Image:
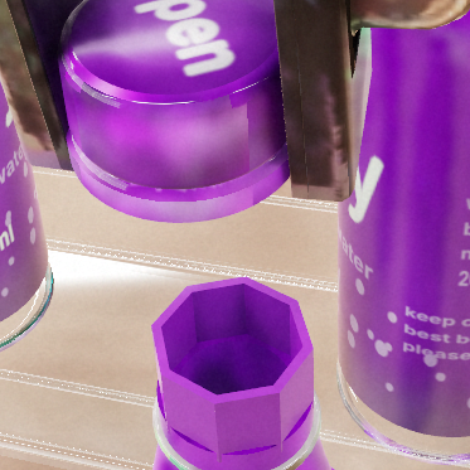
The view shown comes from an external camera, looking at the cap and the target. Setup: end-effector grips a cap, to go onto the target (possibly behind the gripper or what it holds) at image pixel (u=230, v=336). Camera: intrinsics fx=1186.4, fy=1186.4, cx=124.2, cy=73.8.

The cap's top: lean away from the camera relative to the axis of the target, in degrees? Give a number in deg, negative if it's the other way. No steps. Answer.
-1.6
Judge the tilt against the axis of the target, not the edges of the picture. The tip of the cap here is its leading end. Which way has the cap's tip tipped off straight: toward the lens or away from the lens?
Away from the lens, by 1.6°.
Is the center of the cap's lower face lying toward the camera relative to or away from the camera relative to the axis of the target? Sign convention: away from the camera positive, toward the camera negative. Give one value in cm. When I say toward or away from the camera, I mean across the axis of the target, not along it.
-0.28
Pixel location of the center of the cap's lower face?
(185, 137)
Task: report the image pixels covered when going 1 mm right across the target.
6.8
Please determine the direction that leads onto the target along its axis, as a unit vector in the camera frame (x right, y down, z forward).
[0.10, 0.79, 0.60]
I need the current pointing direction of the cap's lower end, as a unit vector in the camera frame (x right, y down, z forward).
[0.10, 0.77, 0.63]
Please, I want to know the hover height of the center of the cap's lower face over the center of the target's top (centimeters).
4.14
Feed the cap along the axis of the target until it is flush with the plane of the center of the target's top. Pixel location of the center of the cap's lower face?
(205, 353)
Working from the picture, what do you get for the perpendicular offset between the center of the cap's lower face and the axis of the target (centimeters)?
0.48
